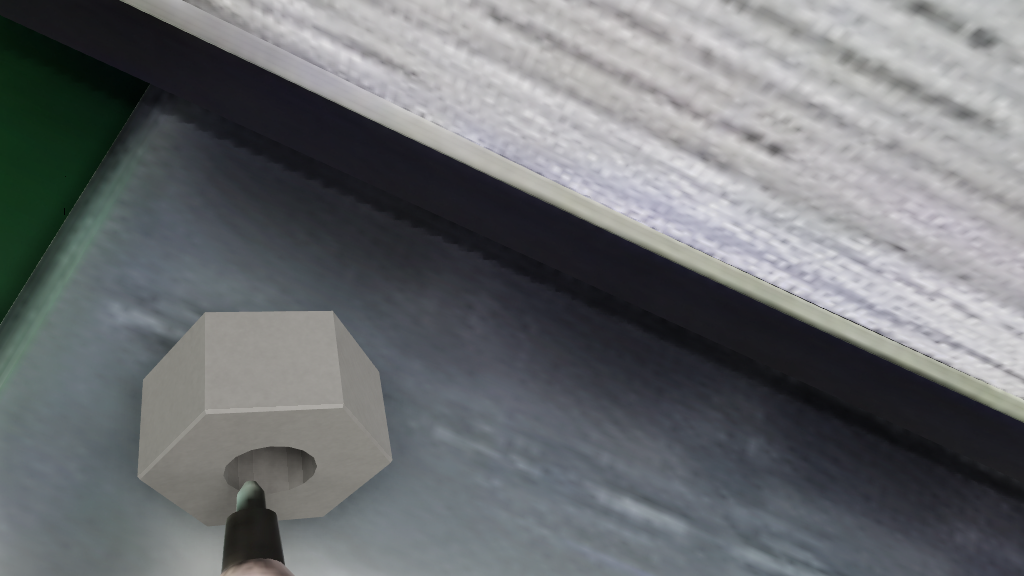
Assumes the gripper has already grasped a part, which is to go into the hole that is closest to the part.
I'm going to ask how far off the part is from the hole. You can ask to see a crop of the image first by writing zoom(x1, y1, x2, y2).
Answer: zoom(140, 356, 360, 576)
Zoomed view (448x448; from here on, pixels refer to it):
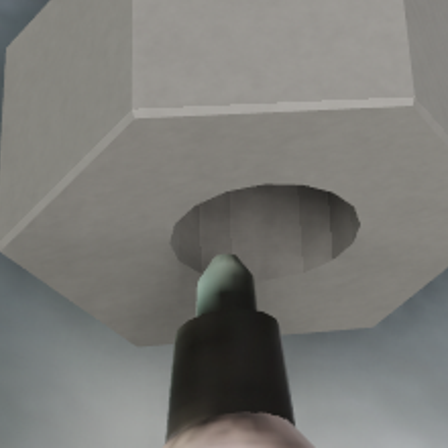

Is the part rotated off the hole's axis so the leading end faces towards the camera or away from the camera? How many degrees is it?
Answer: towards, 0.6°

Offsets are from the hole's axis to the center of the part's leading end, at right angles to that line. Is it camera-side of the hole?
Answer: Yes.

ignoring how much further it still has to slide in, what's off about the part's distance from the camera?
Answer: it's too close
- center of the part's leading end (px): [225, 259]
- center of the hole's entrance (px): [266, 233]
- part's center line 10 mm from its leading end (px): [229, 374]
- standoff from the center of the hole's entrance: 3.0 mm
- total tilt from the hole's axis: 0.6°
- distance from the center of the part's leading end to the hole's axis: 3.7 mm
